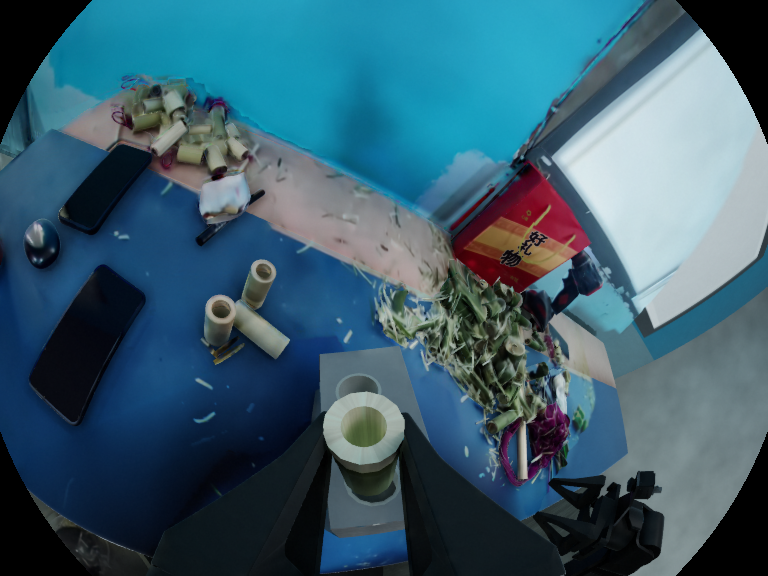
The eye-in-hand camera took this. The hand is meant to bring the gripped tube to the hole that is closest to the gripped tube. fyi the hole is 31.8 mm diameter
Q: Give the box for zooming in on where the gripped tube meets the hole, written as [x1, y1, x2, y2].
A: [280, 320, 490, 530]
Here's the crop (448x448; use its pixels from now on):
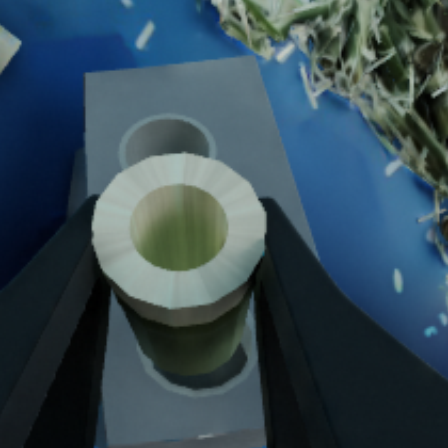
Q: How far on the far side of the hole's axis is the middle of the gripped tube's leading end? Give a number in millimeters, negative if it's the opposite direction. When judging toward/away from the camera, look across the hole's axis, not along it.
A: -7.1
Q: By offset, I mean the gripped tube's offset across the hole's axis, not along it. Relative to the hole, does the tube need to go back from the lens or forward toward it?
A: Back from the lens, 7.1 mm.
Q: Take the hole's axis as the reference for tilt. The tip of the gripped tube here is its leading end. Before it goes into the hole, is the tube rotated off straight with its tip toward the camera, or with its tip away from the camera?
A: It's rotated with its tip away from the camera.
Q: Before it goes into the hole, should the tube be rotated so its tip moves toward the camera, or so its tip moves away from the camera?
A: It should be rotated so its tip moves toward the camera.
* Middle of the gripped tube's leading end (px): [188, 326]
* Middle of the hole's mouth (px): [198, 340]
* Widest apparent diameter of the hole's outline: 108 px
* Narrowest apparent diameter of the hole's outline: 94 px
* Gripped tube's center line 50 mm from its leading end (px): [180, 257]
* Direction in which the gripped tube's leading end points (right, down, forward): [-0.02, 0.79, 0.62]
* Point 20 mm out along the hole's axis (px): [197, 319]
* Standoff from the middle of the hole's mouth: 34.3 mm
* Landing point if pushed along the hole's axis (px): [192, 363]
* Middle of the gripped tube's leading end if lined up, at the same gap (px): [196, 300]
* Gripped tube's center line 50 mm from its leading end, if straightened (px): [179, 234]
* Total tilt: 5 deg
